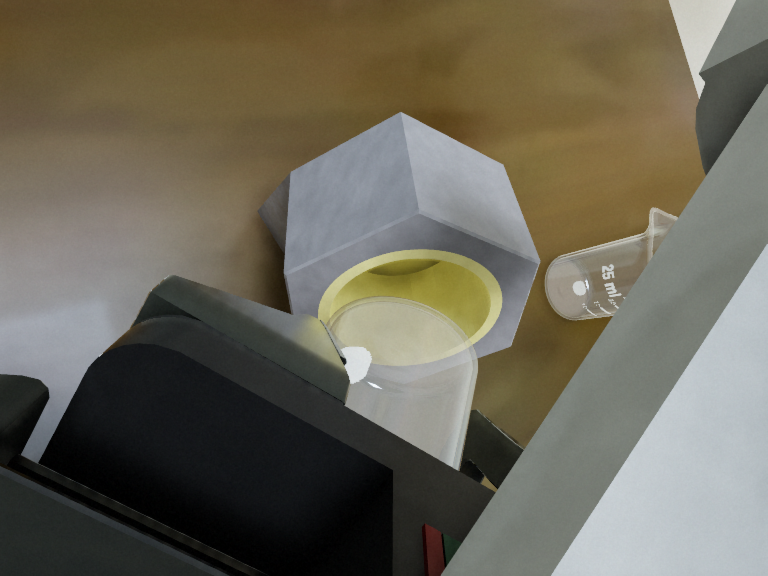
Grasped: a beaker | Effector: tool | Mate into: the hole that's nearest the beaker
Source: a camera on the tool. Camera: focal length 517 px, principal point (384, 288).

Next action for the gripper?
Tilt the beaker's back end 20° right and 6° away from the camera, pivoting on its leading end. Move the beaker 3.1 mm right and 2.6 mm toward the camera. Then push it straight in.

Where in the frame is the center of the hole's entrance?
(410, 315)

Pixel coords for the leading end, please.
(402, 344)

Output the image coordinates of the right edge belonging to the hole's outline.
(490, 304)

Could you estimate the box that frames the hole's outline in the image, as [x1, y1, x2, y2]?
[329, 258, 490, 360]

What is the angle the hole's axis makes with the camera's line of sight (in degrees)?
52°

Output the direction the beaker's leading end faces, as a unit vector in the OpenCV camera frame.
[0.27, -0.68, 0.68]

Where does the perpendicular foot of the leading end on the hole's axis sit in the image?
(413, 337)

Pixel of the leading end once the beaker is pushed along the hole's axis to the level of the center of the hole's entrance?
(400, 322)

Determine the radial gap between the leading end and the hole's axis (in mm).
4.0 mm
